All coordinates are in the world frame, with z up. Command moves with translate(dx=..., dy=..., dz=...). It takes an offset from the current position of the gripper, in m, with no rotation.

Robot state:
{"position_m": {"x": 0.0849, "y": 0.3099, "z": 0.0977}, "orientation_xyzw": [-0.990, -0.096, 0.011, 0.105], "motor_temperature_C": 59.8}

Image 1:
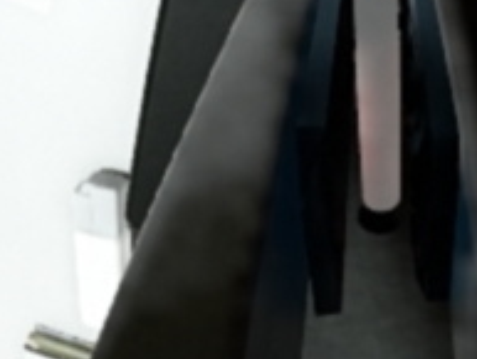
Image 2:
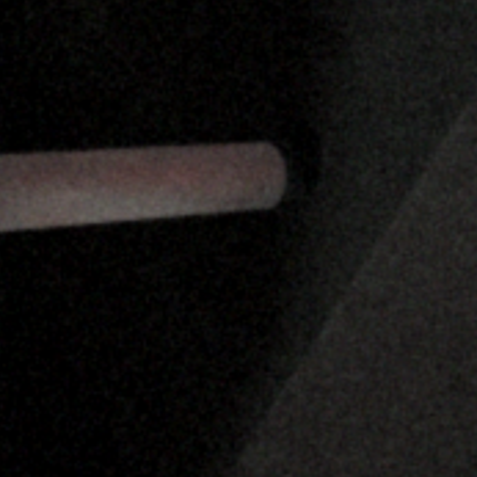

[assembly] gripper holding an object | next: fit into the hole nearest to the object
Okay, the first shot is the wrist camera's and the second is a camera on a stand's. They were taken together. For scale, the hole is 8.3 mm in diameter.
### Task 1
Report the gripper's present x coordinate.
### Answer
0.0849 m
